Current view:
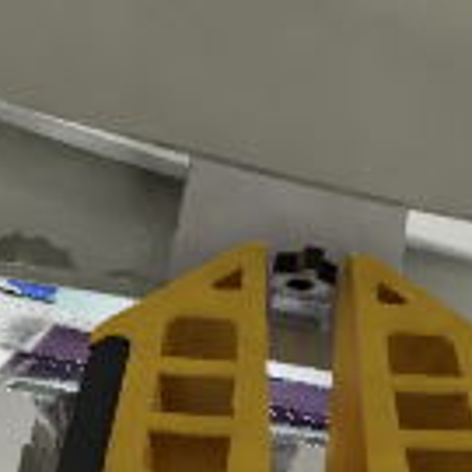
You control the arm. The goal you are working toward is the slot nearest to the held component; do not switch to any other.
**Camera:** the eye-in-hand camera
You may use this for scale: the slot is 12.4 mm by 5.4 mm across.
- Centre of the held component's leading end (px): [291, 288]

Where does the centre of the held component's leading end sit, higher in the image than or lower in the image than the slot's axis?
Higher

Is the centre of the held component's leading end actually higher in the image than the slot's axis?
Yes
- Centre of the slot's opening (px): [301, 313]
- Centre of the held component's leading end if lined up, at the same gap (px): [309, 305]
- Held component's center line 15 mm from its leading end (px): [304, 270]

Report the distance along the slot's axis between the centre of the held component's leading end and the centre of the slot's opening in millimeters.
Unclear when looking along the axis: about 0 to 13 mm. A side view would help.

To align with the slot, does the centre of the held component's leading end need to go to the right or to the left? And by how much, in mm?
3.4 mm right
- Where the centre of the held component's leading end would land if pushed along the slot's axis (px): [284, 296]
